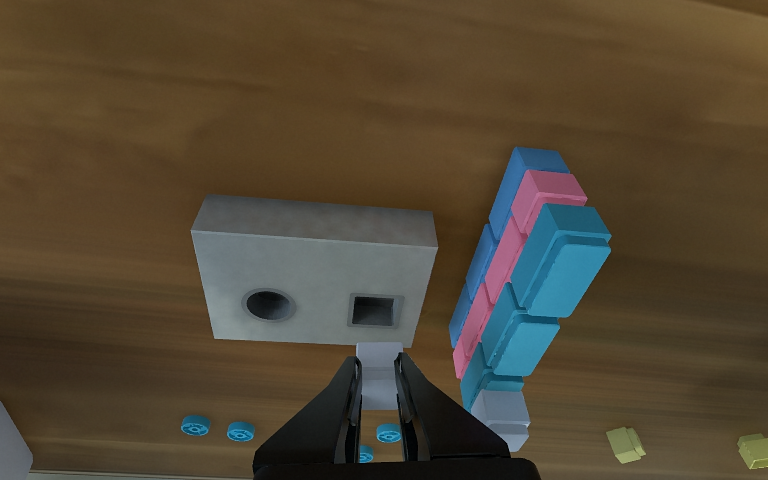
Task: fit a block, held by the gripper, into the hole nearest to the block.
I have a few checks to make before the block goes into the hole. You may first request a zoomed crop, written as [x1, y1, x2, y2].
[250, 230, 450, 430]
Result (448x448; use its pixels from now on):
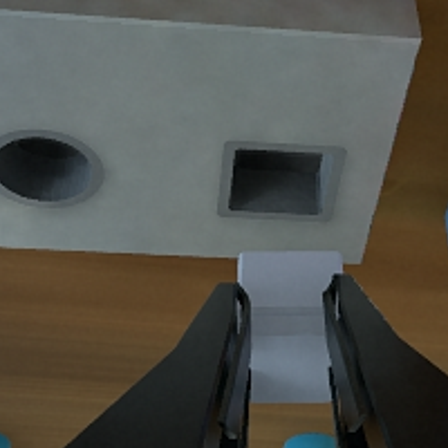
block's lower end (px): (289, 289)
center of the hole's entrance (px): (279, 183)
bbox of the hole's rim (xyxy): [228, 148, 334, 215]
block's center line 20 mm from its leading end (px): (291, 366)
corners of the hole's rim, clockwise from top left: (235, 148), (334, 154), (321, 215), (228, 210)
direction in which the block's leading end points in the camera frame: [-0.03, -0.46, 0.89]
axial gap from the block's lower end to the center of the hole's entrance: 28 mm
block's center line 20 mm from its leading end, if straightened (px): (291, 383)
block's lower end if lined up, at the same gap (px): (281, 294)
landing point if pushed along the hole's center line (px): (287, 178)
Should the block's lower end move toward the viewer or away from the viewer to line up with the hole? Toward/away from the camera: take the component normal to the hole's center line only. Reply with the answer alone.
away
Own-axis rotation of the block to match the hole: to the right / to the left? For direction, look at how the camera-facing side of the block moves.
right
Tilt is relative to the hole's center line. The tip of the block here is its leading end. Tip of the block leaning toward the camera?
No
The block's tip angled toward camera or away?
away
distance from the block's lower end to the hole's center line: 2 mm
